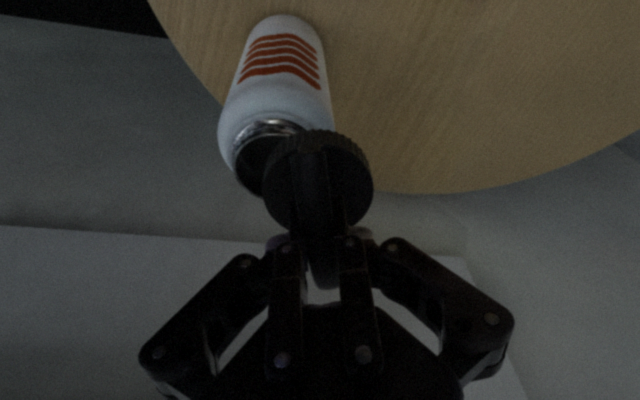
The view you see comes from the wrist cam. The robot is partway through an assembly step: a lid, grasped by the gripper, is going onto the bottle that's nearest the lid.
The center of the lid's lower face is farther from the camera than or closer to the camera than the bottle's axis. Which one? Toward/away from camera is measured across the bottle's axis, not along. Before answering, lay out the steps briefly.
Leading end at (317, 177), bottle at (274, 170)
Gap along the axis ≈ 15.0 mm
Pushed straight on, it lands at (316, 164)
Its miss has a component of 6.9 px closer to the camera
Scale that way ≈ 1.19 px/mm
Offset = 6.9 / 1.19 = 5.8 mm
So: closer

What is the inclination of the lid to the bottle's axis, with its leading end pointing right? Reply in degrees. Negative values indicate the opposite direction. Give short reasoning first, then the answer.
Leading end at (317, 177)
50 mm back along its center line: (319, 225)
If it were straight, that would be at (321, 232)
The difference has a component of 2.0 px left
At about 1.83 px/mm, that's 2.0 / 1.83 = 1.1 mm
Its back end leans asin(1.1 / 50) = 1° that way, so its leading end points right
So: 1

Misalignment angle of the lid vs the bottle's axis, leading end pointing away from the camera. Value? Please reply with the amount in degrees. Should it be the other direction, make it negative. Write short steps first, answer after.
If it were straight, the lid would be seen about 37° from end-on
It's seen about 31° from end-on
Its back end leans 37 - 31 = 6° closer to the camera, so its leading end points farther from the camera
So: 6

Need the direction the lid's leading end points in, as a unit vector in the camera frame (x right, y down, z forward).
[-0.03, -0.57, 0.82]

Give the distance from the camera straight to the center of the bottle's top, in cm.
25.0 cm

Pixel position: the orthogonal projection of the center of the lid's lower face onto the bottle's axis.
(273, 183)

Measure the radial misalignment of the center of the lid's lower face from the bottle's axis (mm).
29.2 mm
